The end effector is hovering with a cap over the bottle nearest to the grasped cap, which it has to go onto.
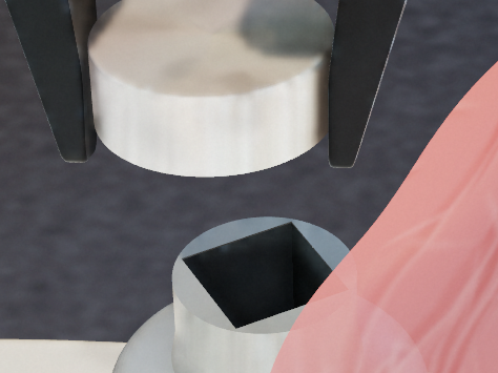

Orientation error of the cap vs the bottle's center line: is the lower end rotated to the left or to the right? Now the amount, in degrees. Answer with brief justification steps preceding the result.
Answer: Lower end at [214, 111]
10 mm back along its center line: [211, 58]
If it were straight, that would be at [212, 61]
The difference has a component of 0.3 px to the left
At about 6.24 px/mm, that's 0.3 / 6.24 = 0.0 mm
Its top leans asin(0.0 / 10) = 0° that way
Answer: 0°
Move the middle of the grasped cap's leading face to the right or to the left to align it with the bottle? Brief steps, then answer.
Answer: Lower end at [214, 111], bottle at [264, 273]
Gap along the axis ≈ 30.3 mm
Pushed straight on, it lands at [222, 256]
Its miss has a component of 41.4 px to the left
Scale that way ≈ 5.92 px/mm
Offset = 41.4 / 5.92 = 7.0 mm
Answer: Right
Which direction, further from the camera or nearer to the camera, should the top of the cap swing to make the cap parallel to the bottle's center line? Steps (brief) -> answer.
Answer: If it were straight, the cap would be seen about 54° from end-on
It's seen about 59° from end-on
Its top leans 59 - 54 = 5° further from the camera, so its lower end points nearer to the camera
Answer: Nearer
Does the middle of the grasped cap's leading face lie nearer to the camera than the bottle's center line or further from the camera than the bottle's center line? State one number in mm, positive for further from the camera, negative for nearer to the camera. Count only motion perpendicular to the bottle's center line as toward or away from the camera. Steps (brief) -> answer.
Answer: Lower end at [214, 111], bottle at [264, 273]
Gap along the axis ≈ 30.3 mm
Pushed straight on, it lands at [222, 256]
Its miss has a component of 18.9 px further from the camera
Scale that way ≈ 3.73 px/mm
Offset = 18.9 / 3.73 = 5.1 mm
Answer: 5.1
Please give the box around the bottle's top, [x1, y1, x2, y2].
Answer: [173, 217, 355, 333]
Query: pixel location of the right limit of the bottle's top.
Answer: [357, 269]
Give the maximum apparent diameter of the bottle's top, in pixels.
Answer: 184 px
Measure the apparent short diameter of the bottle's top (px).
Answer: 115 px
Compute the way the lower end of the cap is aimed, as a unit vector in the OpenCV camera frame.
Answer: [0.06, 0.81, 0.59]
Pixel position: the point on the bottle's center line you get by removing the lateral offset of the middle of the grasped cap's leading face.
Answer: [258, 128]
